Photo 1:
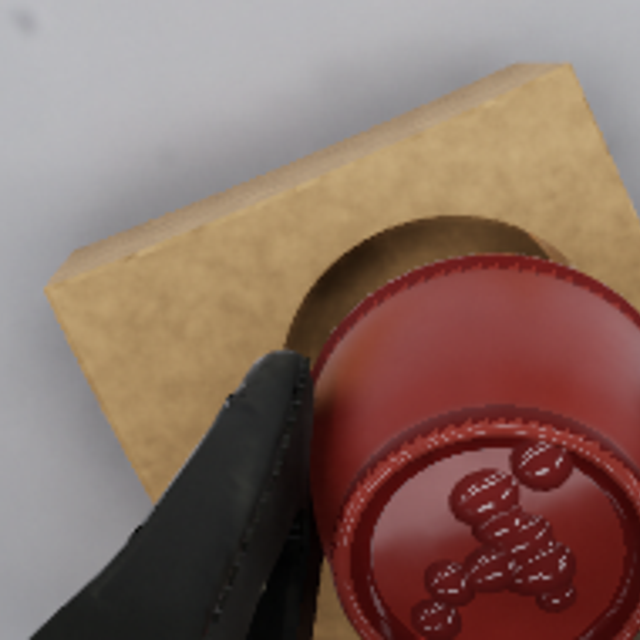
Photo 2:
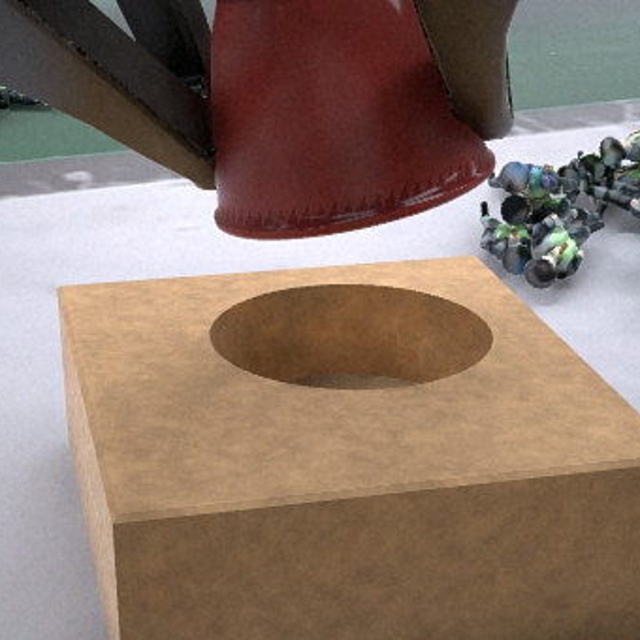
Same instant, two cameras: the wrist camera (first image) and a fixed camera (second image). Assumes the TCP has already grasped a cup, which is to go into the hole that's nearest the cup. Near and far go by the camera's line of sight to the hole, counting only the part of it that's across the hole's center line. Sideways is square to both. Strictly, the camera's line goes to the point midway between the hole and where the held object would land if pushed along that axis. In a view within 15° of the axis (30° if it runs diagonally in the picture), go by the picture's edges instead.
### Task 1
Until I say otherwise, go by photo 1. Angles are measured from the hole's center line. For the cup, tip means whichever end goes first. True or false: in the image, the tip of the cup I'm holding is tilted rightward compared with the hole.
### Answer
True
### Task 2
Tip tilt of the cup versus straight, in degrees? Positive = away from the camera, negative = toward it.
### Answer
+7°
